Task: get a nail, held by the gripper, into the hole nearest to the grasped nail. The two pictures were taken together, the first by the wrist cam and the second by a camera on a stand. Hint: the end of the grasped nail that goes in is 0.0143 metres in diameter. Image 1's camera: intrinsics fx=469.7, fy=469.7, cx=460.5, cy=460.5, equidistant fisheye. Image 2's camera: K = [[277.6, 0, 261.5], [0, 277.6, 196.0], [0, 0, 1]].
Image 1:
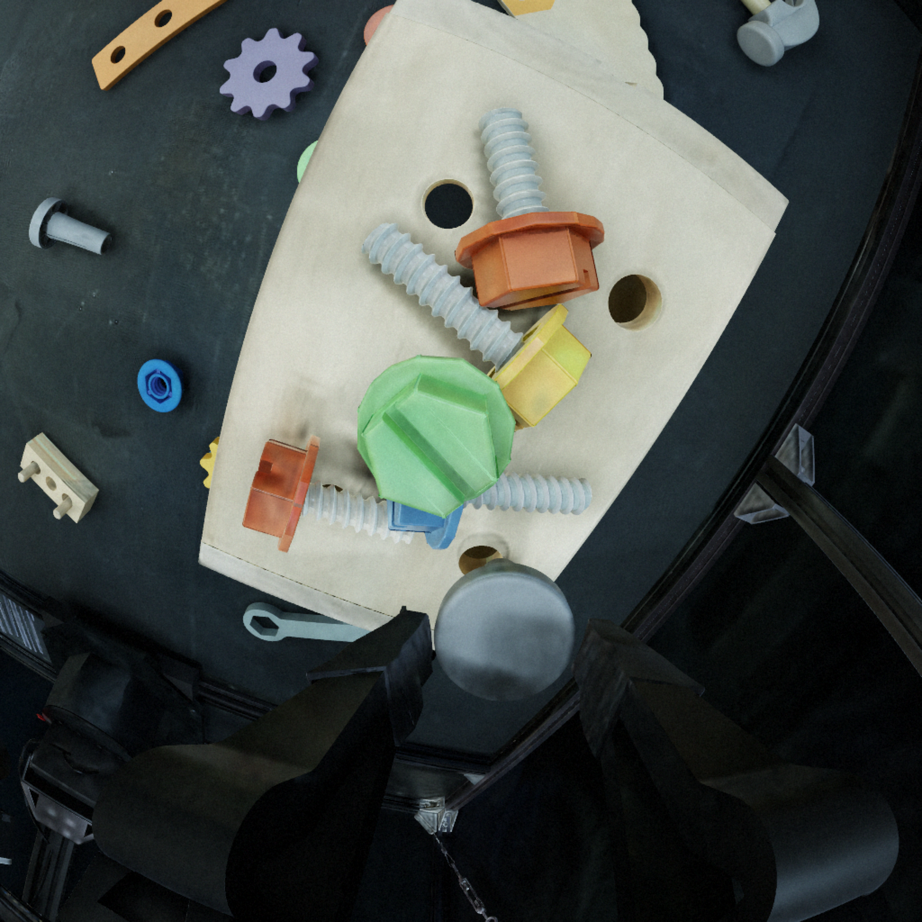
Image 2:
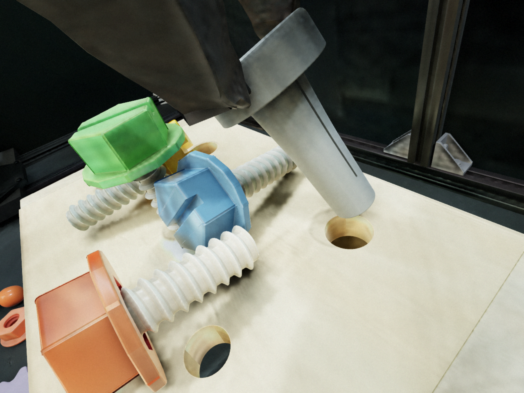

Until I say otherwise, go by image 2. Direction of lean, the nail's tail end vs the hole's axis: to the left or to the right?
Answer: left
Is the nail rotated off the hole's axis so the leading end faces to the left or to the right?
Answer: right
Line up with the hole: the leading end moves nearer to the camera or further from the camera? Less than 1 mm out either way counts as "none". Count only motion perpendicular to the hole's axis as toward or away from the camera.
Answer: nearer
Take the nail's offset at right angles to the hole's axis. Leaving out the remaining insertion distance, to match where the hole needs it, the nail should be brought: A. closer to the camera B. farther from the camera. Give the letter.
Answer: A
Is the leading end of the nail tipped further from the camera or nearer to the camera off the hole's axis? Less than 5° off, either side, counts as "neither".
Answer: neither
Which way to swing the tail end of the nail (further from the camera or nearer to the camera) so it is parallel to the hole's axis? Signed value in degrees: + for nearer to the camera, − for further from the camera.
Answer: 2
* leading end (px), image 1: (500,577)
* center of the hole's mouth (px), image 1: (481,563)
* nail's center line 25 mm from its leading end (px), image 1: (502,601)
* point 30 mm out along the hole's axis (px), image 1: (485,627)
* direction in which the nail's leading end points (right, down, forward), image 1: [0.06, -0.02, 1.00]
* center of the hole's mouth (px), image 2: (348,230)
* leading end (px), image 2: (354,202)
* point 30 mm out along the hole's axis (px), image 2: (346,152)
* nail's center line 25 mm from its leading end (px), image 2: (313,144)
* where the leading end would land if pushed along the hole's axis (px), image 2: (354,217)
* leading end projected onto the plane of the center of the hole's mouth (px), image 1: (498,564)
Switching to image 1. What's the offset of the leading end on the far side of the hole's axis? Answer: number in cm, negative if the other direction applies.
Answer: 0.14
